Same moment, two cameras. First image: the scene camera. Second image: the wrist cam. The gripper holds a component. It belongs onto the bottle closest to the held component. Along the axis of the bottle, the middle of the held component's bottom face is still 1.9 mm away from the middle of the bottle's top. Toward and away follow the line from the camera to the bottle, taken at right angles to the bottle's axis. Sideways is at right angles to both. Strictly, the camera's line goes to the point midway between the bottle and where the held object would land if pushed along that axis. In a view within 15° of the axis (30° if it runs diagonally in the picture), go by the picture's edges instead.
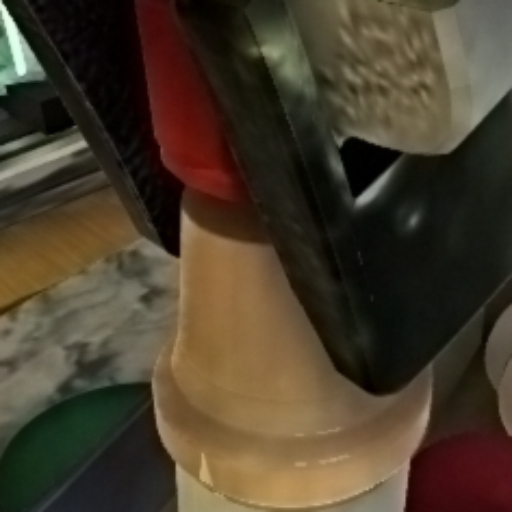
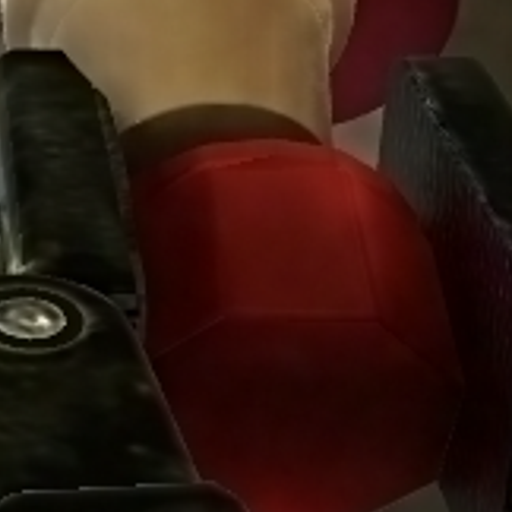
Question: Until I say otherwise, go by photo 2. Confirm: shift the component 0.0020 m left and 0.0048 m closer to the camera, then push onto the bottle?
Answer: Yes. It's already straight, so go ahead.
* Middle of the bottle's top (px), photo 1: [285, 189]
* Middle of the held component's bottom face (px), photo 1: [296, 141]
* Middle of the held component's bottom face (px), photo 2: [248, 258]
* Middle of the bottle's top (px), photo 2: [207, 196]
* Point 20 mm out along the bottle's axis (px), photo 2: [245, 430]
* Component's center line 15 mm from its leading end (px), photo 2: [277, 436]
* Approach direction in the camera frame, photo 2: [-0.03, -0.64, 0.77]
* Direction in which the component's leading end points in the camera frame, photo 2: [-0.02, -0.65, 0.76]
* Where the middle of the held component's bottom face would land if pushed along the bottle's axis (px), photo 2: [244, 238]
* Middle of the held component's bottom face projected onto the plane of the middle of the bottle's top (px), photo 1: [298, 161]
